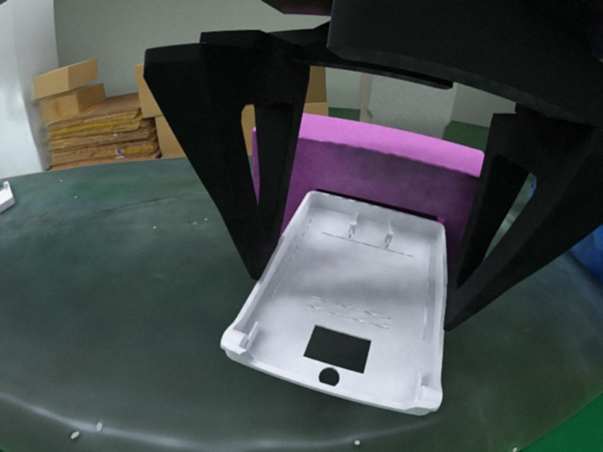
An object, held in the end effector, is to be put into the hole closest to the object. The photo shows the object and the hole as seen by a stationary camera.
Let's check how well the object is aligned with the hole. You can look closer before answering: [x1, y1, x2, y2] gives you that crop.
[190, 112, 530, 452]
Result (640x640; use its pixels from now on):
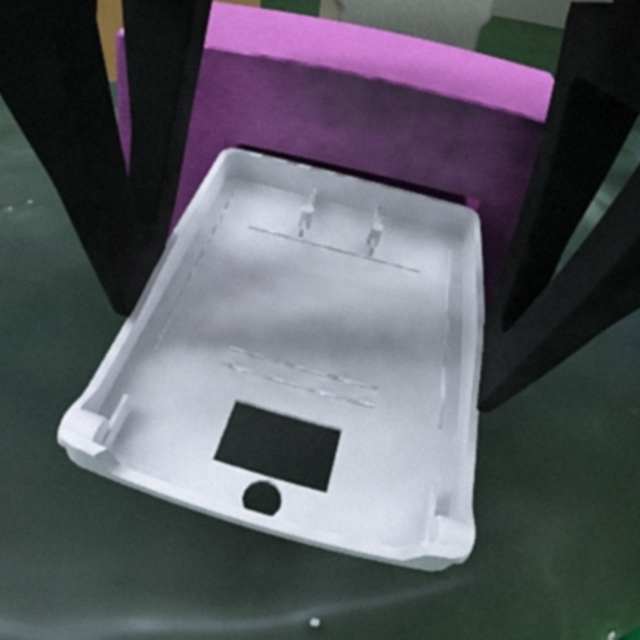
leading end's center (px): [349, 190]
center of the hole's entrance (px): [348, 185]
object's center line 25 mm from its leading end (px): [333, 254]
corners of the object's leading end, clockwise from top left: [228, 145], [476, 207], [464, 235], [225, 174]
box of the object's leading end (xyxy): [225, 145, 476, 235]
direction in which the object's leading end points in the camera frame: [0.33, -0.60, 0.73]
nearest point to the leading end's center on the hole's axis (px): [348, 187]
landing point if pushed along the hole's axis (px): [349, 188]
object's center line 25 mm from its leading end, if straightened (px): [334, 249]
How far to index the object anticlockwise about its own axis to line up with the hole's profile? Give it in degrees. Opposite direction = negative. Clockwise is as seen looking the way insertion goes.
1.2
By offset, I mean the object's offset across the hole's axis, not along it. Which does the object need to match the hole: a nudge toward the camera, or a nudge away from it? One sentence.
It needs a nudge toward the camera.
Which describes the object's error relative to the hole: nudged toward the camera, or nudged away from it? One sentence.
It's nudged away from the camera.
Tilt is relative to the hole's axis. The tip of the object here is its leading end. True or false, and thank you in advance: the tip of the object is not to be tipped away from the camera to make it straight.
False
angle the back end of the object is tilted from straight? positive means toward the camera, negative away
-3.9°
